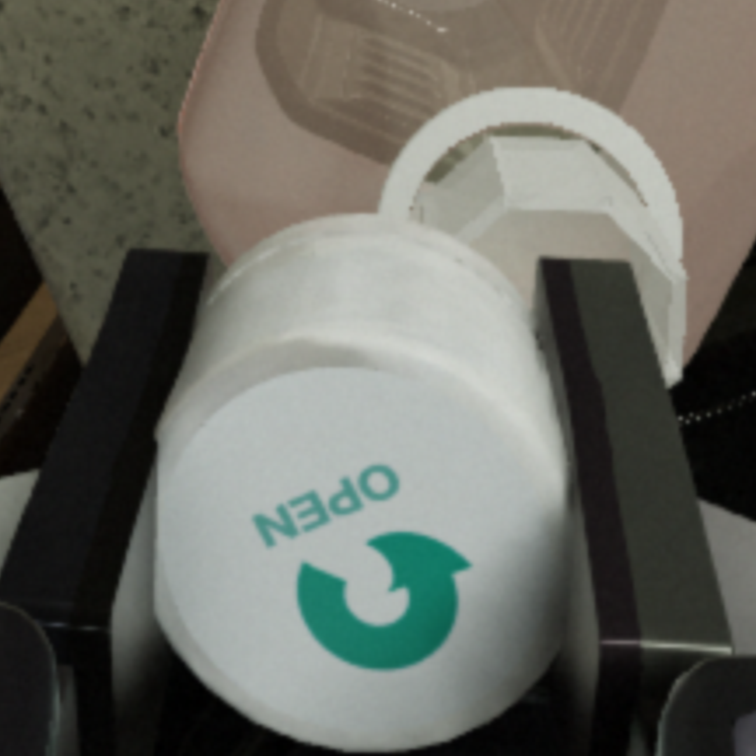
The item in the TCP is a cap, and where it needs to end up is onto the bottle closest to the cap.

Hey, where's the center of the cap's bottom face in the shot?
(368, 390)
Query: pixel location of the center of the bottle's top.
(553, 319)
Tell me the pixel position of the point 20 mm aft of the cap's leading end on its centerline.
(362, 535)
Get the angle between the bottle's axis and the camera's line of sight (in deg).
26 deg
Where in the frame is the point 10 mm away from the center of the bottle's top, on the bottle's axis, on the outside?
(568, 373)
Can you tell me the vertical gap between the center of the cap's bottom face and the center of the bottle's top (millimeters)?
9.5 mm
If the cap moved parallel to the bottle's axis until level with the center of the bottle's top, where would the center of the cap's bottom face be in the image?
(371, 337)
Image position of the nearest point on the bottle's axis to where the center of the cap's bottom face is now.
(567, 370)
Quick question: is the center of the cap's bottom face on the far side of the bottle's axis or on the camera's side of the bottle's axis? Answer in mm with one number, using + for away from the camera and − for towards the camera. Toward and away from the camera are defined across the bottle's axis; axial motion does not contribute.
0.6
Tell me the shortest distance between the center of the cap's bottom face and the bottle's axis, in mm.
16.7 mm
